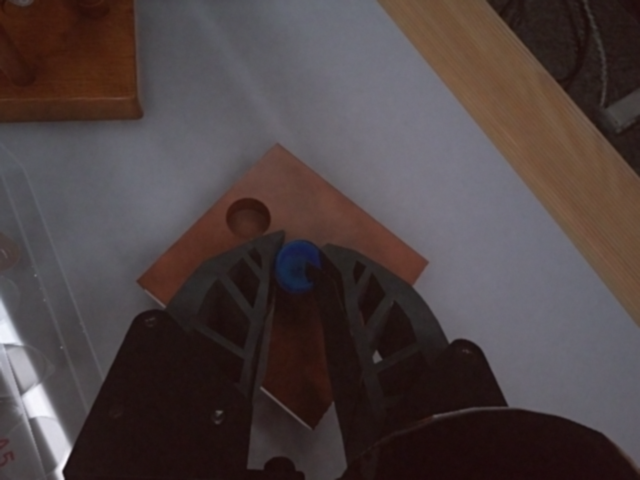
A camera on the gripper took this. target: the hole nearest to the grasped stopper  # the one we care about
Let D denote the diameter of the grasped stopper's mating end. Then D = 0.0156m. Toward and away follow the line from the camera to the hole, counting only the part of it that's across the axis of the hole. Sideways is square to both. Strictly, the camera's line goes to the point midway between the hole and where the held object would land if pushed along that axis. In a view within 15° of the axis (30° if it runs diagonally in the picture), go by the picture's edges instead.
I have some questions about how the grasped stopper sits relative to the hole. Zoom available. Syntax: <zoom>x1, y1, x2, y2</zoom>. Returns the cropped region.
<zoom>220, 220, 370, 370</zoom>
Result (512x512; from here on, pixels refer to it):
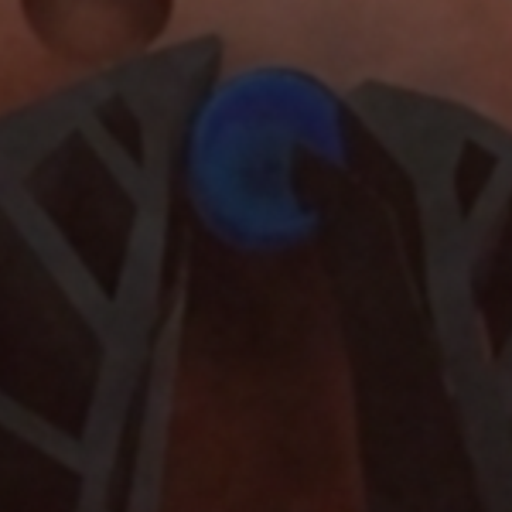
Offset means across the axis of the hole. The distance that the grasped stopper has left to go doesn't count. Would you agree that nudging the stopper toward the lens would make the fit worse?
Yes
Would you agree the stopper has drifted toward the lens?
Yes
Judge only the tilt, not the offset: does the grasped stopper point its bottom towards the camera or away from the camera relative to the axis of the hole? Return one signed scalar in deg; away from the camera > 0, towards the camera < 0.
-1
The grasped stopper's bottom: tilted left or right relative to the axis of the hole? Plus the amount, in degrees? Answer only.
0°
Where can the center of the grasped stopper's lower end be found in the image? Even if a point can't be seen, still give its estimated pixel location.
(249, 199)
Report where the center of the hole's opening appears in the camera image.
(279, 140)
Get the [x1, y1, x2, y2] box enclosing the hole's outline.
[203, 67, 354, 214]
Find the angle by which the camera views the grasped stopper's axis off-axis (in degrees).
16°
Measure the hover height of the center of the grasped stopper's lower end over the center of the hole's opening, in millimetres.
2.3 mm
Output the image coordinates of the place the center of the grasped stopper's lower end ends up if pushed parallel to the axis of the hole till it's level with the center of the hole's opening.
(247, 204)
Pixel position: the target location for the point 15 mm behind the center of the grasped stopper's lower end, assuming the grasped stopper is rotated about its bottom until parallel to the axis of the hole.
(268, 163)
